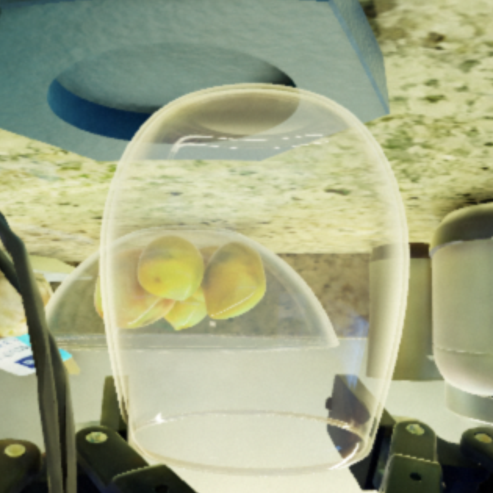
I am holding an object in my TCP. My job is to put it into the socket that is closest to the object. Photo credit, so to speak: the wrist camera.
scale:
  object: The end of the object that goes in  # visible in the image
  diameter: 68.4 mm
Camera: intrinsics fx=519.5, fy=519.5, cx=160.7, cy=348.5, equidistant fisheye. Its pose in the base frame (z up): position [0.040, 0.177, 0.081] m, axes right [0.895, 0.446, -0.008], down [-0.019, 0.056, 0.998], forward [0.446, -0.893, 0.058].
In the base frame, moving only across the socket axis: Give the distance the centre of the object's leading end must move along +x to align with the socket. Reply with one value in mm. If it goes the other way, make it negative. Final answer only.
-20

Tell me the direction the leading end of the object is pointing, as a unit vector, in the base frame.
[-0.01, 0.03, -1.00]

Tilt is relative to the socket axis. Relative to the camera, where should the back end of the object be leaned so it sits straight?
Toward the camera

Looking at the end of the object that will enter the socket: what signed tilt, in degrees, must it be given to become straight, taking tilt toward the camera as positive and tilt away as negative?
-2°

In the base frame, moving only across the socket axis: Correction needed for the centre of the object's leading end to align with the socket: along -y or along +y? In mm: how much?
-y, 11 mm

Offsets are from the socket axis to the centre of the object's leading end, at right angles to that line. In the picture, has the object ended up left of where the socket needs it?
No

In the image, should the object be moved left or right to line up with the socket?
Left

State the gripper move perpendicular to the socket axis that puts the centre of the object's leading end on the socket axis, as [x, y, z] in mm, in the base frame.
[-19.6, -10.8, 0.0]

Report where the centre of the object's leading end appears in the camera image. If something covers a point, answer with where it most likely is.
x=253, y=114

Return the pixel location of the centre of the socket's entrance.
x=173, y=104

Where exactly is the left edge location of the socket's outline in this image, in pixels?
x=52, y=111

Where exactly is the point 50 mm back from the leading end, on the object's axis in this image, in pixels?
x=254, y=290

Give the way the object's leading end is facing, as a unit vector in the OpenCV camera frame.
[0.01, -1.00, -0.09]

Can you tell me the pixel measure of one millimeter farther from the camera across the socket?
1.4

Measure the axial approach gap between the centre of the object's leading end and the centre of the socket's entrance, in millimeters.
3 mm

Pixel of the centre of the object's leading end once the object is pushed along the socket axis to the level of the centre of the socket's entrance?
x=253, y=105
